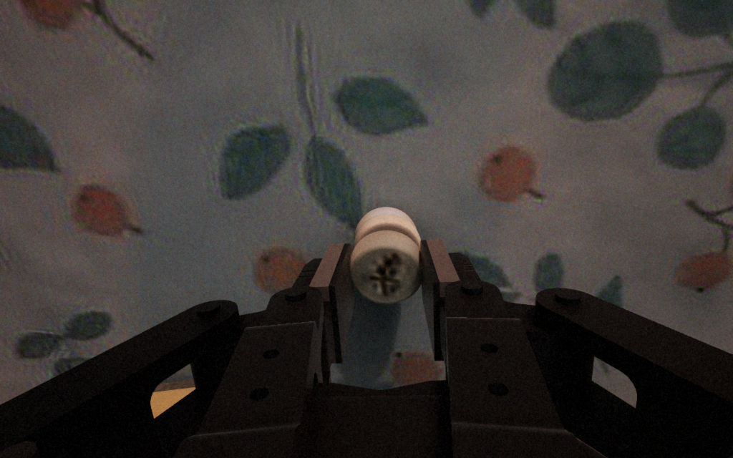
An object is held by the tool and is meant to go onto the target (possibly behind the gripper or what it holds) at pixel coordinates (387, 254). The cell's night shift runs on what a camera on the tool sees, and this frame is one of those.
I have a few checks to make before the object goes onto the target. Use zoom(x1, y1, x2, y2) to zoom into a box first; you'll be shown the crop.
zoom(310, 170, 450, 310)
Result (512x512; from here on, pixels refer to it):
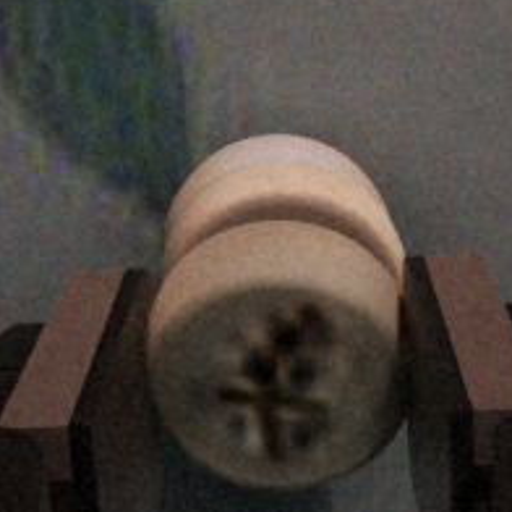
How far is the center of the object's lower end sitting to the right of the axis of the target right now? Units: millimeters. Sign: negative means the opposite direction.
-0.3
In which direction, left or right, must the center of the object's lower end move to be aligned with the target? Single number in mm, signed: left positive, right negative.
-0.3
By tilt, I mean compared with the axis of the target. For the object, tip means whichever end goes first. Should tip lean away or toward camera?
away
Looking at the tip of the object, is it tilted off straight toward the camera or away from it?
Toward
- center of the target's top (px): [283, 307]
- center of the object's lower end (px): [279, 326]
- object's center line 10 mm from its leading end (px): [278, 389]
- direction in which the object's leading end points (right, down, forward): [0.05, -0.48, 0.87]
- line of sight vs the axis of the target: 25 degrees
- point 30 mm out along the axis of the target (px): [282, 471]
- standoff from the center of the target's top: 3.8 mm
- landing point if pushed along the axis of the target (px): [279, 309]
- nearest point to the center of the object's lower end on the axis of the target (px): [283, 324]
